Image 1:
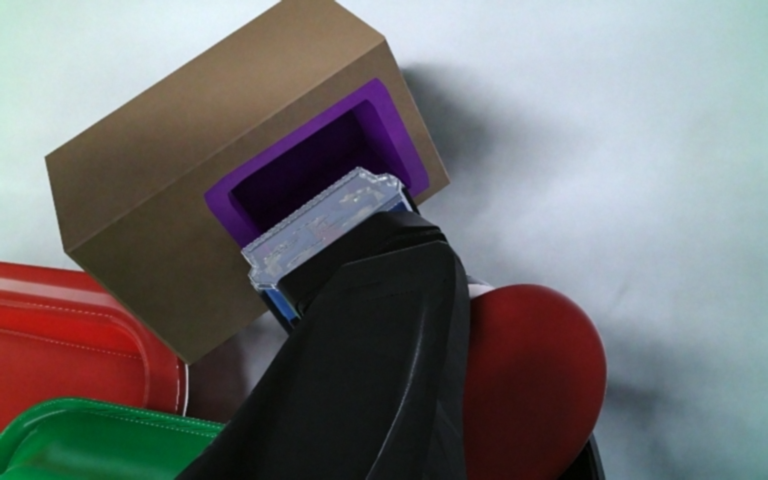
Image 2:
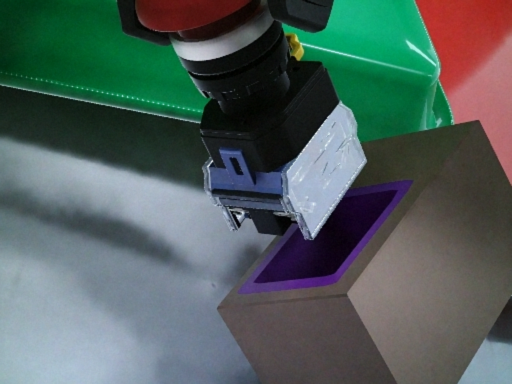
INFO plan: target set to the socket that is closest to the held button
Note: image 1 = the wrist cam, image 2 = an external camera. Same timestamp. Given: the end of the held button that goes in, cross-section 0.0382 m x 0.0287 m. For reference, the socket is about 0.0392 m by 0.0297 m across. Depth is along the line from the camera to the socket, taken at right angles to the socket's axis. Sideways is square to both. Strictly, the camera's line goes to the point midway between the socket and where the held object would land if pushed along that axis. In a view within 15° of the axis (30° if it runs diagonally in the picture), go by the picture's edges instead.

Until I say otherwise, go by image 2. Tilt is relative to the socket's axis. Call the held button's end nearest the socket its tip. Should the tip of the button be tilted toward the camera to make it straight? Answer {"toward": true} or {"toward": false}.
{"toward": true}
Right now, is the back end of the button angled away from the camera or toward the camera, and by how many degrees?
Toward the camera, 13 degrees
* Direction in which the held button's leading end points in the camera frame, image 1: [-0.43, -0.31, 0.85]
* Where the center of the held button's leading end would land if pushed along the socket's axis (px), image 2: (314, 223)
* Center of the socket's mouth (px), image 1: (325, 189)
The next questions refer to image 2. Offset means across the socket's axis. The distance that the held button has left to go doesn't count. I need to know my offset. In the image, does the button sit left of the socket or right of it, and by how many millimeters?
Left of it, 1.2 mm
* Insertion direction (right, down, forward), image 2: [0.47, 0.81, 0.35]
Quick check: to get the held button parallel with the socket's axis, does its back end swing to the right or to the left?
Left
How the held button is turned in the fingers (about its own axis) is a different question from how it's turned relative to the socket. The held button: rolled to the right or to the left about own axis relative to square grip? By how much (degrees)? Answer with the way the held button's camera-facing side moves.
Left, 7°
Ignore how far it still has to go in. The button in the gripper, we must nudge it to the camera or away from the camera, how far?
To the camera, 11.9 mm.
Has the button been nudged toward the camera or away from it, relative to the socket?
Away from it
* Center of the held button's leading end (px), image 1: (330, 253)
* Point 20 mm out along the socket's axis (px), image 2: (293, 176)
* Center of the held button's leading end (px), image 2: (299, 196)
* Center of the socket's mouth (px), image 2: (326, 236)
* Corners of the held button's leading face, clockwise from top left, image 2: (287, 156), (368, 161), (312, 241), (230, 232)
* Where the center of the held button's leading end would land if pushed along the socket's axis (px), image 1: (315, 232)
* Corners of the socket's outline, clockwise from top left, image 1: (222, 193), (368, 94), (414, 185), (286, 275)
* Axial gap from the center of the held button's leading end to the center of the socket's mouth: 9.3 mm
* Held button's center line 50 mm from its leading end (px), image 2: (234, 50)
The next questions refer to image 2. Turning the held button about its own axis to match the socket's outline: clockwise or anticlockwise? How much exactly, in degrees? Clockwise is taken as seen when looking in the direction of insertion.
Anticlockwise, 2°
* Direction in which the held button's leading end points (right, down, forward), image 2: [0.35, 0.75, 0.55]
